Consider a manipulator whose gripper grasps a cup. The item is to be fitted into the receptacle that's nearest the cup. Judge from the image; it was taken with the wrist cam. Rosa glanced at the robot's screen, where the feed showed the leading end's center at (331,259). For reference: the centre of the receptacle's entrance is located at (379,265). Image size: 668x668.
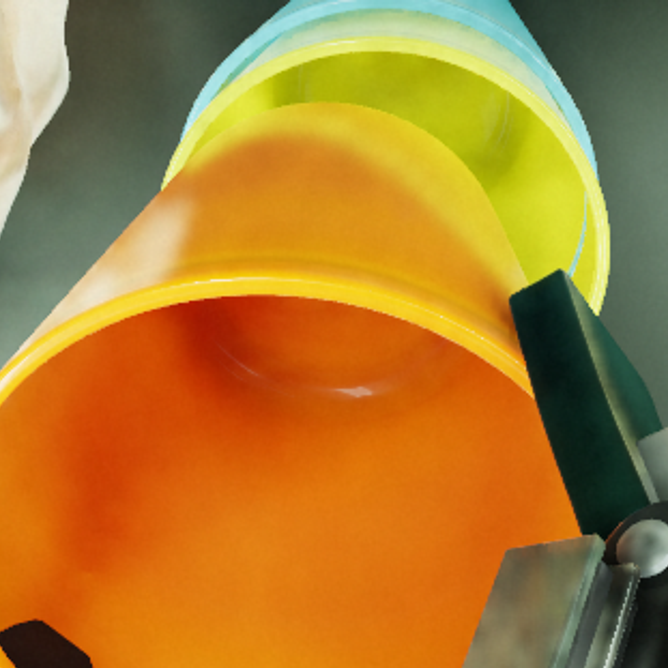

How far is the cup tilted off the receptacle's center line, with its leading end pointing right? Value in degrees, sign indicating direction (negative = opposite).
-1
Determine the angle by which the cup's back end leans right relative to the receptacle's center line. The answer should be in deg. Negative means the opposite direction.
1
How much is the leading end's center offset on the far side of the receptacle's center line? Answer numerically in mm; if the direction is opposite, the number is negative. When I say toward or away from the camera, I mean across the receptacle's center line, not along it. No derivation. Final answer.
-2.4
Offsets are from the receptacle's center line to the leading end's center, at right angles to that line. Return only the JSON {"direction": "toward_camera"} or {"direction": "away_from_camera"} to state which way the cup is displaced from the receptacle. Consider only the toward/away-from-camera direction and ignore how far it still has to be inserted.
{"direction": "toward_camera"}
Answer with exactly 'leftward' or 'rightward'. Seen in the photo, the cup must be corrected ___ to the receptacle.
rightward
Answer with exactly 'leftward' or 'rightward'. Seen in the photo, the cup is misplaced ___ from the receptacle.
leftward
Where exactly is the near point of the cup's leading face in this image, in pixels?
(354,109)
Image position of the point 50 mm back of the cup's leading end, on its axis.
(306,423)
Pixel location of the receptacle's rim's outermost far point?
(348,440)
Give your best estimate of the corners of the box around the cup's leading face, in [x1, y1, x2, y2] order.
[176, 107, 488, 392]
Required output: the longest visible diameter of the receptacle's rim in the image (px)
431 px
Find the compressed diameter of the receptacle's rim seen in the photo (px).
388 px
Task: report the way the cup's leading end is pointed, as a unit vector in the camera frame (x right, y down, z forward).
[0.04, -0.55, 0.84]
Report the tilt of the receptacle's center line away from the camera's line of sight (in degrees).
27°
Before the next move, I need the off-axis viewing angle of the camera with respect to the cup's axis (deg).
26°
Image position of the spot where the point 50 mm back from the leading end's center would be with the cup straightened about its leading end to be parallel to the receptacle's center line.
(297,425)
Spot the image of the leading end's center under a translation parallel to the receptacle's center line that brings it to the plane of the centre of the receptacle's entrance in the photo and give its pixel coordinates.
(334,244)
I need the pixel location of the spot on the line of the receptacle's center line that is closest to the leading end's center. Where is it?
(377,280)
